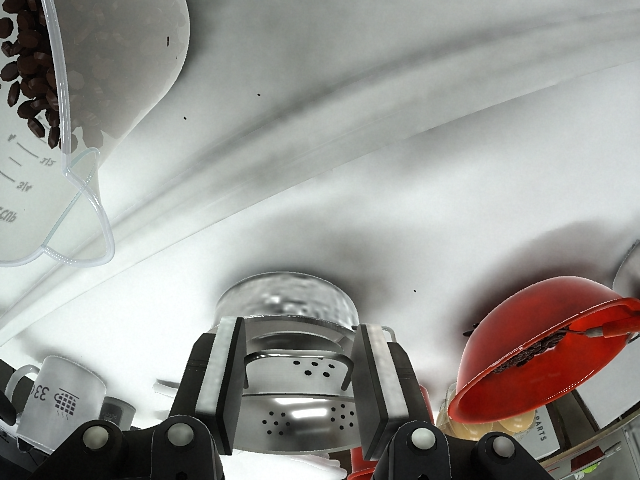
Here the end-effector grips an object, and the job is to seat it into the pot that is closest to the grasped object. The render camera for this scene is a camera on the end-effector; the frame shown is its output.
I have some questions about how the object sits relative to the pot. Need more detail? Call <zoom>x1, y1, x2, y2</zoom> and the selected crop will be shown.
<zoom>130, 120, 490, 480</zoom>
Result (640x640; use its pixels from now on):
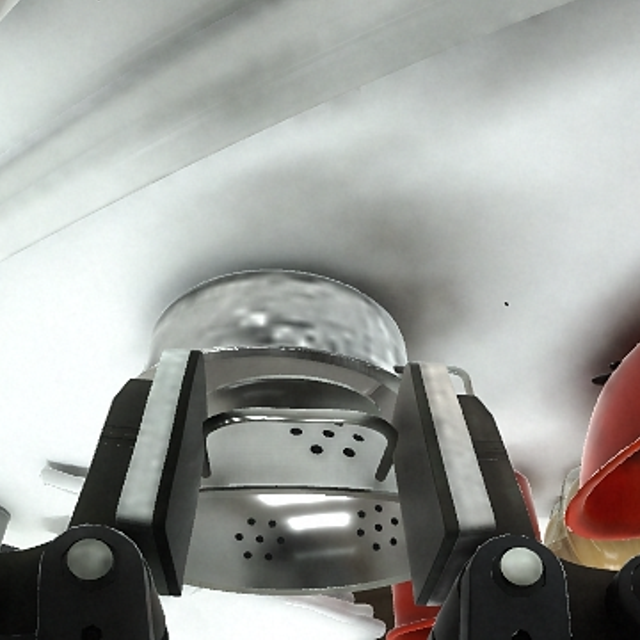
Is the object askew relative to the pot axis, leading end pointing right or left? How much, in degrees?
left, 1°
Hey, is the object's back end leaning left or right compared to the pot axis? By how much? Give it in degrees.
right, 1°
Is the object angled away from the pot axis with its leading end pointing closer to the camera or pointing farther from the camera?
closer
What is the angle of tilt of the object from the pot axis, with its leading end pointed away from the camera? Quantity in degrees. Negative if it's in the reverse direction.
-2
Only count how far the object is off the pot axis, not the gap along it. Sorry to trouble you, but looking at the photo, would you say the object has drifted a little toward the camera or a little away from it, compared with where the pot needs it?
toward
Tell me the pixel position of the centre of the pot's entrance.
(274, 441)
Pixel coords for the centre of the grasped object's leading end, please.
(286, 426)
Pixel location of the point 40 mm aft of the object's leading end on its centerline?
(287, 557)
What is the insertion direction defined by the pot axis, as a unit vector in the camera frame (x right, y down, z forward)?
[-0.03, -0.63, 0.77]
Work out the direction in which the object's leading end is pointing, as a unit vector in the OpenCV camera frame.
[-0.05, -0.65, 0.76]
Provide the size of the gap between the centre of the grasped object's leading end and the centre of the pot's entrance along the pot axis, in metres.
0.0037 m
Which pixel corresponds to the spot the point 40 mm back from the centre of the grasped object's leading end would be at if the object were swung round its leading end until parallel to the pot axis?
(284, 556)
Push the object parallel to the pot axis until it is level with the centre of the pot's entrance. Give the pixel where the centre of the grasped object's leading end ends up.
(286, 416)
